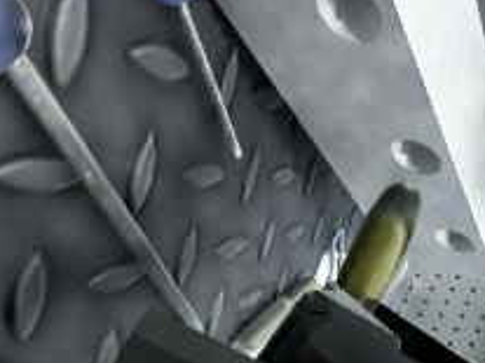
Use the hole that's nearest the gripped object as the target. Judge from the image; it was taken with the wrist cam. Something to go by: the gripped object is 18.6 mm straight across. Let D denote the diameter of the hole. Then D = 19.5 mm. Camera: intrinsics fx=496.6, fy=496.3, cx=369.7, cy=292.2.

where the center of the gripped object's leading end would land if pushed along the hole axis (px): (417, 168)
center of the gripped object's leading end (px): (406, 189)
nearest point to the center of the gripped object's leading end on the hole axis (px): (405, 179)
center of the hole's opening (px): (416, 157)
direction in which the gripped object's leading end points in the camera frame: [0.41, -0.87, 0.29]
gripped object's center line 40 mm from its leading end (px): (362, 282)
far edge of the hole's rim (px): (410, 170)
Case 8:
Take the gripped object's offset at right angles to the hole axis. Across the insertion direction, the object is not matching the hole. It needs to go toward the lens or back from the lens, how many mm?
Toward the lens, 6.0 mm.
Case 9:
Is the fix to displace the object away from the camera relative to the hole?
No
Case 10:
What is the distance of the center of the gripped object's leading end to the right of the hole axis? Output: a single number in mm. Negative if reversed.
+2.0
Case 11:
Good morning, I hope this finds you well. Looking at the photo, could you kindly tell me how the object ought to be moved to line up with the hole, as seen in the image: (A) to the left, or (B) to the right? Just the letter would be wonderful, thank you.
A
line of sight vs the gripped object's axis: 61°
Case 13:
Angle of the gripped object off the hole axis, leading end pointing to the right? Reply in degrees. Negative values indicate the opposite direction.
0
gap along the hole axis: 9.7 mm
